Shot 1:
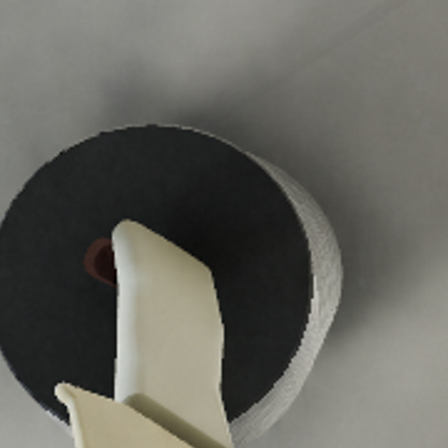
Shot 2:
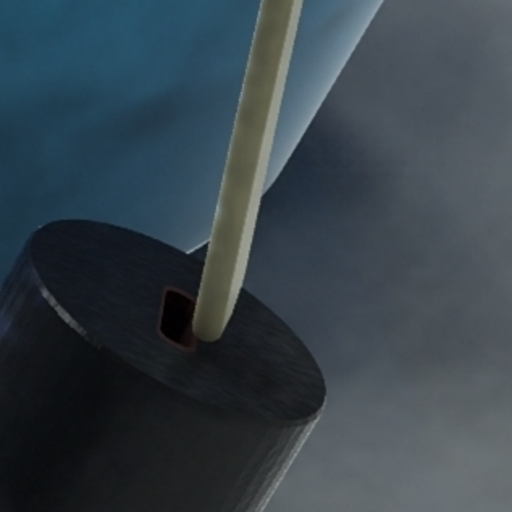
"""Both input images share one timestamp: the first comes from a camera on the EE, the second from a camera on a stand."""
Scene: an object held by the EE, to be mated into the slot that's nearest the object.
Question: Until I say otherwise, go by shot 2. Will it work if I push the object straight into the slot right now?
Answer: Not yet. Swing the object's back end 14 deg right and 22 deg away from the camera, pivoting on its leading end. Roll it 6 deg counterclockwise, as seen from its back end. Shift the object 3.3 mm left. Then slide it straight in.
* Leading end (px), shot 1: [160, 251]
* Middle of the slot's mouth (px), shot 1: [147, 280]
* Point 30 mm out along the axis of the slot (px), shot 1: [113, 213]
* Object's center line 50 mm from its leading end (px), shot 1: [191, 361]
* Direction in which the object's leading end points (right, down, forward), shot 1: [0.03, -0.18, 0.98]
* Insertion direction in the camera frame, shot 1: [0.18, 0.23, 0.96]
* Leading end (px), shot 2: [214, 320]
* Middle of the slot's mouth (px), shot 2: [179, 318]
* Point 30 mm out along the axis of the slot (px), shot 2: [316, 87]
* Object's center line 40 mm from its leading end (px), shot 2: [273, 31]
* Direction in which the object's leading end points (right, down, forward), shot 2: [-0.19, 0.72, 0.67]
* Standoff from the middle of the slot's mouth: 1.7 mm
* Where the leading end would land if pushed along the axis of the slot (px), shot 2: [206, 333]
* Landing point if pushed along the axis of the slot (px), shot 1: [162, 254]
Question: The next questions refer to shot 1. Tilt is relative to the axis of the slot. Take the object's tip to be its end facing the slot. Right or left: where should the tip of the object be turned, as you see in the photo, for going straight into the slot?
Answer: right
